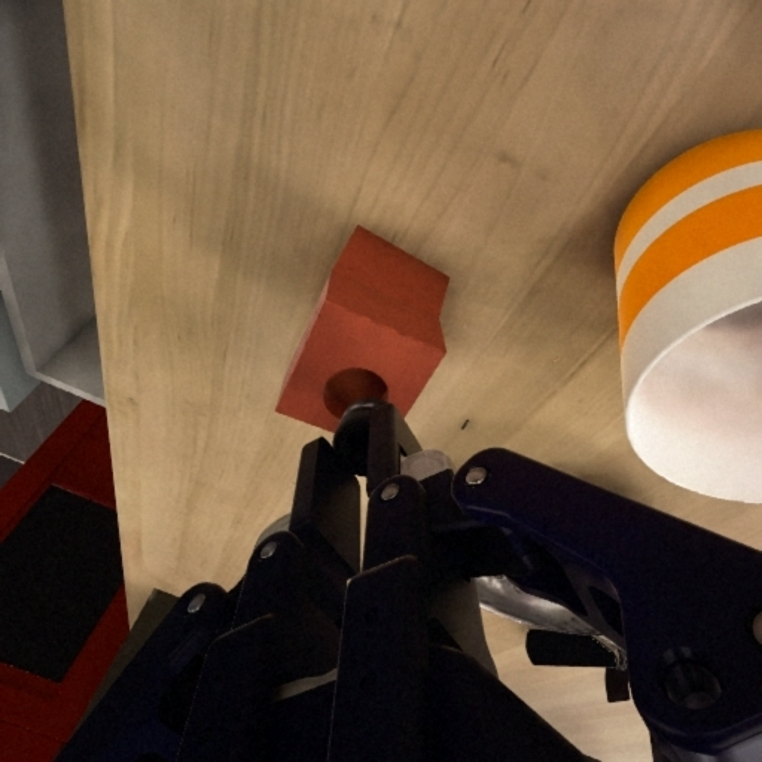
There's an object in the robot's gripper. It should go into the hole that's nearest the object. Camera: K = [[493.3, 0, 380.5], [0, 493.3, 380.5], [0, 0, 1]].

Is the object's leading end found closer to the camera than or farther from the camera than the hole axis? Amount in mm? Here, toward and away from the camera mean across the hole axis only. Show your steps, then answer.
Leading end at (371, 426), hole at (355, 396)
Gap along the axis ≈ 13.8 mm
Pushed straight in, it lands at (371, 402)
Its miss has a component of 4.9 px farther from the camera
Scale that way ≈ 2.31 px/mm
Offset = 4.9 / 2.31 = 2.1 mm
Answer: Farther, 2.1 mm

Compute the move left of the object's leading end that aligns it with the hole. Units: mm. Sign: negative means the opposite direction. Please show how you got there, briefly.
Leading end at (371, 426), hole at (355, 396)
Gap along the axis ≈ 13.8 mm
Pushed straight in, it lands at (371, 402)
Its miss has a component of 16.0 px right
Scale that way ≈ 2.84 px/mm
Offset = 16.0 / 2.84 = 5.6 mm
Answer: 5.6

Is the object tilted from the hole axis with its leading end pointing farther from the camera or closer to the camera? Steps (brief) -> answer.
If it were straight, the object would be seen about 39° from end-on
It's seen about 25° from end-on
Its back end leans 39 - 25 = 14° closer to the camera, so its leading end points farther from the camera
Answer: Farther

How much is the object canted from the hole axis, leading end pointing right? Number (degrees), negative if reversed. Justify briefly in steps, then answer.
Leading end at (371, 426)
10 mm back along its center line: (367, 439)
If it were straight, that would be at (370, 446)
The difference has a component of 3.6 px left
At about 3.2 px/mm, that's 3.6 / 3.2 = 1.1 mm
Its back end leans asin(1.1 / 10) = 6° that way, so its leading end points right
Answer: 6

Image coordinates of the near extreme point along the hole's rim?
(356, 367)

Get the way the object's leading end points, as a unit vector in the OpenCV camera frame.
[0.09, -0.32, 0.94]
